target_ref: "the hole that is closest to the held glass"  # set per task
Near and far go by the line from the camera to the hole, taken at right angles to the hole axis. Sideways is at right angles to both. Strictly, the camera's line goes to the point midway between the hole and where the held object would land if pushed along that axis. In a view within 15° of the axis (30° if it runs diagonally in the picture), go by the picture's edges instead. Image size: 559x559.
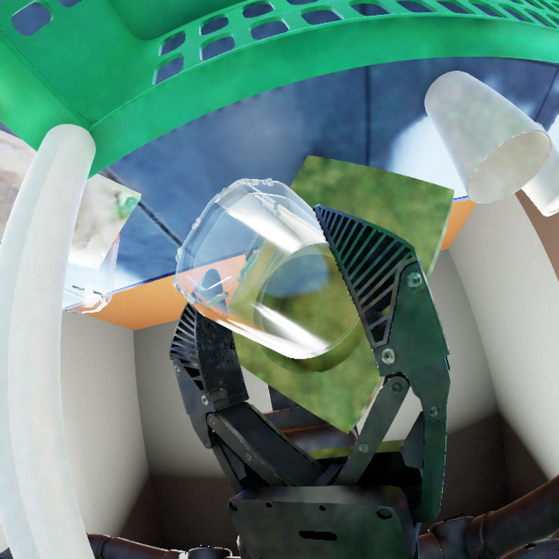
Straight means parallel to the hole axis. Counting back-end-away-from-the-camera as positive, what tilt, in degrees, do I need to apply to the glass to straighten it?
-15 degrees

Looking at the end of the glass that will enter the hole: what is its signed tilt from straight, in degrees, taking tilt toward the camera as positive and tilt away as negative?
15°

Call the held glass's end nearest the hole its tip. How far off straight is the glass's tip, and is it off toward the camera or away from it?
15°, toward the camera

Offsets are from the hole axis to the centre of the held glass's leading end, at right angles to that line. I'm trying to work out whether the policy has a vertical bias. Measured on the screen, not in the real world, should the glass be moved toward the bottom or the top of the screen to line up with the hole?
Bottom

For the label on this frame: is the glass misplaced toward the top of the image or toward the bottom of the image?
Top

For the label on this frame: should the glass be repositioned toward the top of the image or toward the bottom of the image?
Bottom
